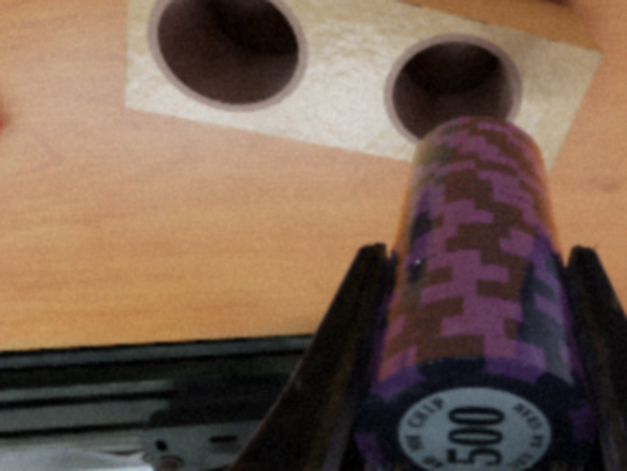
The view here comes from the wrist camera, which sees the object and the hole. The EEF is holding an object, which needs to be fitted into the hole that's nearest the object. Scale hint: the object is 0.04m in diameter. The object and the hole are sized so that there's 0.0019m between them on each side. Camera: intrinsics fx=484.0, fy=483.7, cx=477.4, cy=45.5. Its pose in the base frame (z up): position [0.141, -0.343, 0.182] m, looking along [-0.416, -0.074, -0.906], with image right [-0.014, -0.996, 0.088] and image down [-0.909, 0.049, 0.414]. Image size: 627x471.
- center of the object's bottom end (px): (477, 173)
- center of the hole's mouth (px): (453, 97)
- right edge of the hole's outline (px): (514, 90)
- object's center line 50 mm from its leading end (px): (475, 330)
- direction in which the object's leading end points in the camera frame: [0.01, -0.39, 0.92]
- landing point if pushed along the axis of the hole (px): (468, 107)
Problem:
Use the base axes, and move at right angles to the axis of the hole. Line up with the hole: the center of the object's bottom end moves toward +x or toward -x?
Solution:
+x
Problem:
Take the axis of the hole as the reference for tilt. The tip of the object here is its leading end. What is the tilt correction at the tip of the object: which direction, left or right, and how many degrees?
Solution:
Left, 5°
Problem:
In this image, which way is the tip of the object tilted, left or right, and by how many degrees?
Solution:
Right, 5 degrees
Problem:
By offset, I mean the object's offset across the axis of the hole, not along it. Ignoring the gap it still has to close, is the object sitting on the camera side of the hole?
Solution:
No
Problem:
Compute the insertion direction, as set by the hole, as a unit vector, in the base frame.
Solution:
[0.00, 0.00, -1.00]
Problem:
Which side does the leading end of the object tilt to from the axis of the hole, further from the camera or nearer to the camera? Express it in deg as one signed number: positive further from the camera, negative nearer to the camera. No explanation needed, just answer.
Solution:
2
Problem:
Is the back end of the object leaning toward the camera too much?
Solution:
Yes
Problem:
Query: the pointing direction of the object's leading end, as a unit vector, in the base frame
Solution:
[-0.03, -0.09, -1.00]
